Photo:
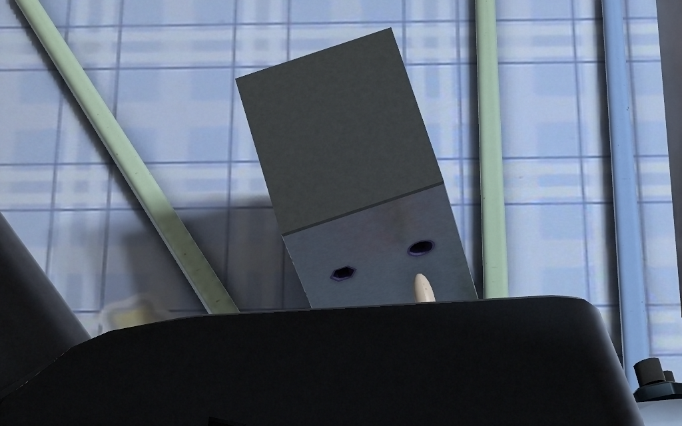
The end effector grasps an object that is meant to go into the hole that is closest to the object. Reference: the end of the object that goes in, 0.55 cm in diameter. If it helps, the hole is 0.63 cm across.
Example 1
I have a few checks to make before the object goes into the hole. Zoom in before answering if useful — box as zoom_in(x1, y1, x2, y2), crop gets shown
zoom_in(370, 200, 470, 300)
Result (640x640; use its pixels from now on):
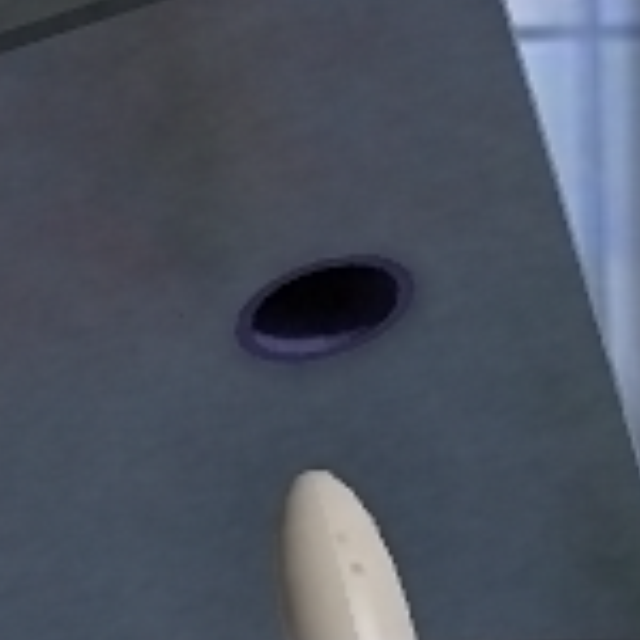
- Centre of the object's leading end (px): (308,471)
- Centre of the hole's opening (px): (325,309)
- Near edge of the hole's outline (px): (312,271)
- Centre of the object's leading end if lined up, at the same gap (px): (364,426)
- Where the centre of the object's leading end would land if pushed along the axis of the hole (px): (269,353)
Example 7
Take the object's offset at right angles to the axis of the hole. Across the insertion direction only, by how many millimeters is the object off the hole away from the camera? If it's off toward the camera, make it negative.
+2.1 mm
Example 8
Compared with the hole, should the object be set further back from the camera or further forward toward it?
Further forward
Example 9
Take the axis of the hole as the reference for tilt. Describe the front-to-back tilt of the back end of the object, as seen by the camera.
Leaning away from the camera
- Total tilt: 12°
